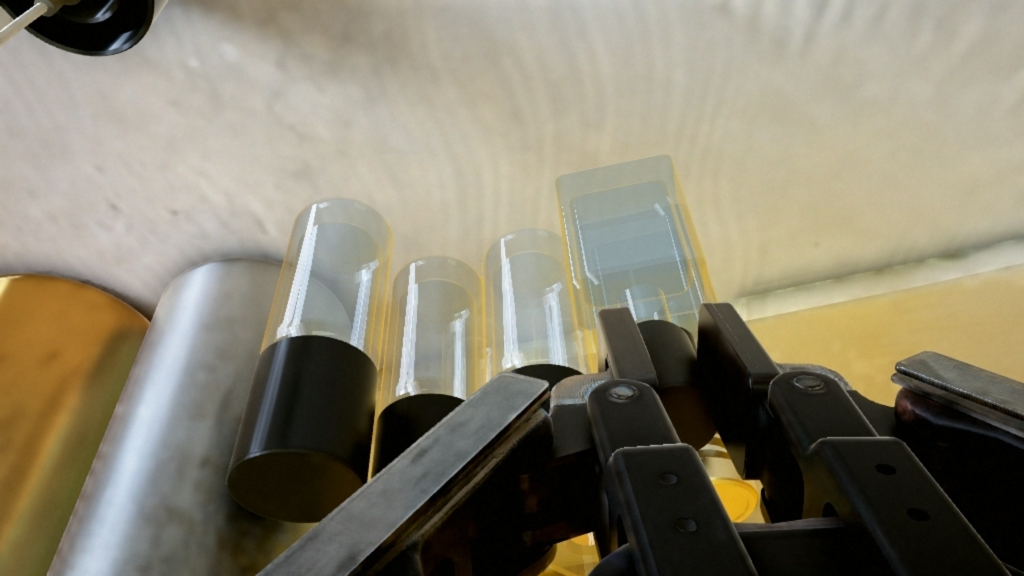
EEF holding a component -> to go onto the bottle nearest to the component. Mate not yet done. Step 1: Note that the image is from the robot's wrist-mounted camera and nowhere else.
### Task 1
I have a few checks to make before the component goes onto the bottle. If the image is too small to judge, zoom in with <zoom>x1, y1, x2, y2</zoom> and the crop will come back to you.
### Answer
<zoom>540, 200, 830, 490</zoom>
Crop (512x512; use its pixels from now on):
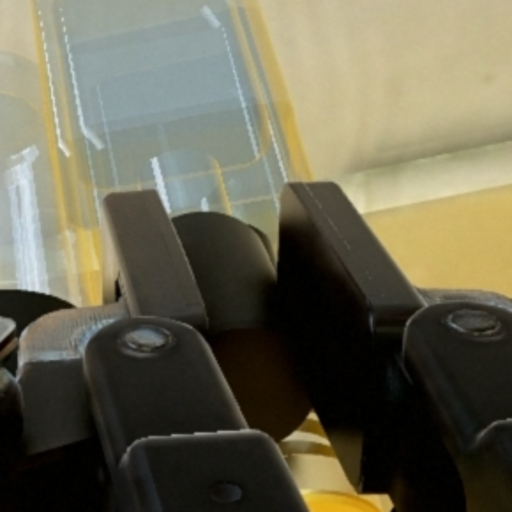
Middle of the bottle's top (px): (191, 235)
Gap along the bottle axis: 9 mm
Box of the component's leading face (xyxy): [128, 211, 267, 330]
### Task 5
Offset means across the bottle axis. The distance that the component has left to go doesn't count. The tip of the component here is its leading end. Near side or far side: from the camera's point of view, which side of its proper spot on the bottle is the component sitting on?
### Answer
Near side
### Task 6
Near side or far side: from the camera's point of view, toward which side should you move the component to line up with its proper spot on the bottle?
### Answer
Far side
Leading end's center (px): (198, 272)
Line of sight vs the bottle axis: 49.1°
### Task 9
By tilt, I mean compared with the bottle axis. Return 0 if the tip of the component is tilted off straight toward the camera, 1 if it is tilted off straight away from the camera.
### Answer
1
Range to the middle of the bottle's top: 19.6 cm
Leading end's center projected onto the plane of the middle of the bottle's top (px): (187, 225)
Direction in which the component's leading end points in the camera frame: [-0.02, -0.45, 0.89]
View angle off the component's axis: 33.6°
